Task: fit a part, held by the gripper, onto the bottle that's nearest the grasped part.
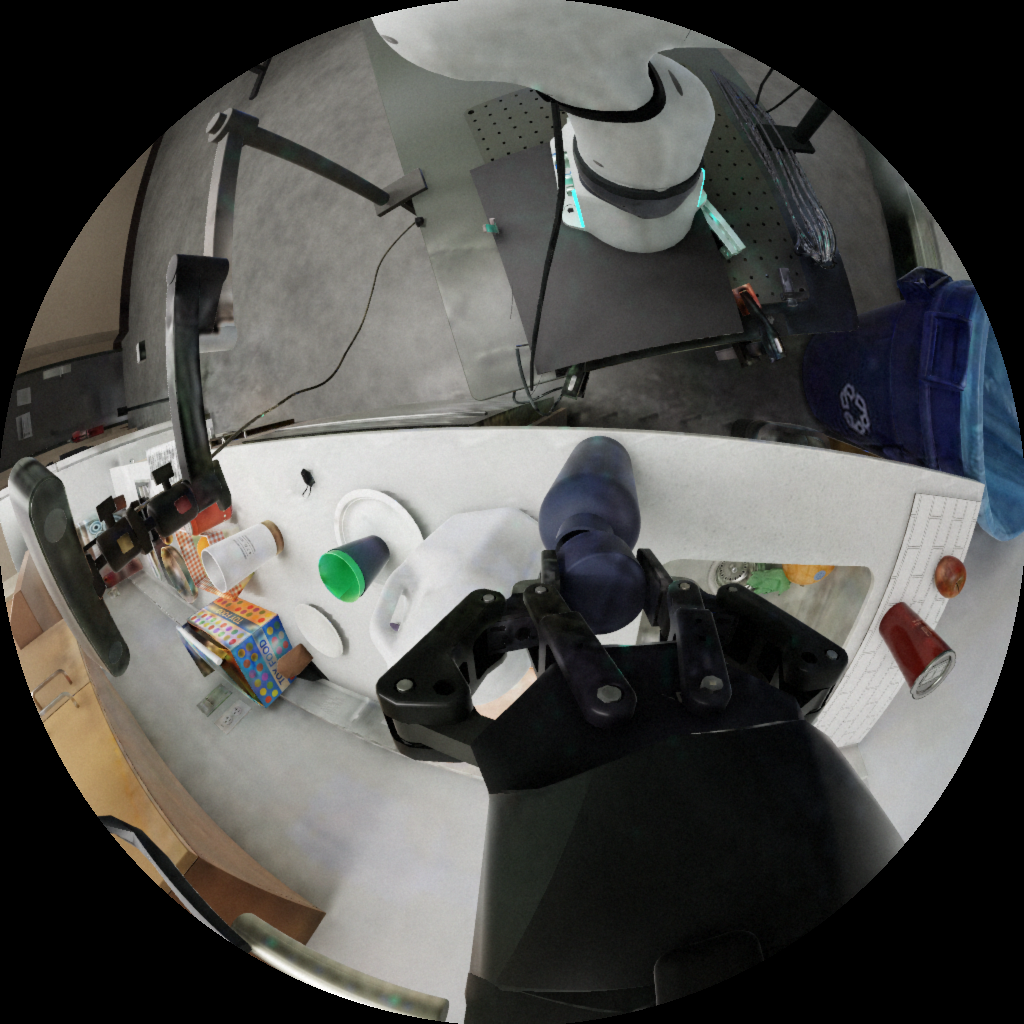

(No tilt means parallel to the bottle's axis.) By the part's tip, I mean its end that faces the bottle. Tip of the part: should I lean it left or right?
Right.
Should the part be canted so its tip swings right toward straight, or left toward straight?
Right
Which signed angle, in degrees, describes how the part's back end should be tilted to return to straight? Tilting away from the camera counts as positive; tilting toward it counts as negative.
+6°
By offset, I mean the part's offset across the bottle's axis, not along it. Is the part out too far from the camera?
No
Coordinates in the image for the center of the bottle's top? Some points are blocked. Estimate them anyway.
[582, 555]
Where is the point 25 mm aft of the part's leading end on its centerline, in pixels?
[601, 594]
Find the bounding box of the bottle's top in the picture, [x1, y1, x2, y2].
[551, 526, 613, 582]
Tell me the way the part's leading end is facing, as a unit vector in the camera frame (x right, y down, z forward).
[0.06, -0.29, 0.96]
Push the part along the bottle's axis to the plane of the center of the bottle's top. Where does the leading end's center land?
[596, 547]
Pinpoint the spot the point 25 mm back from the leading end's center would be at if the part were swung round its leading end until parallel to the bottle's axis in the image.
[588, 597]
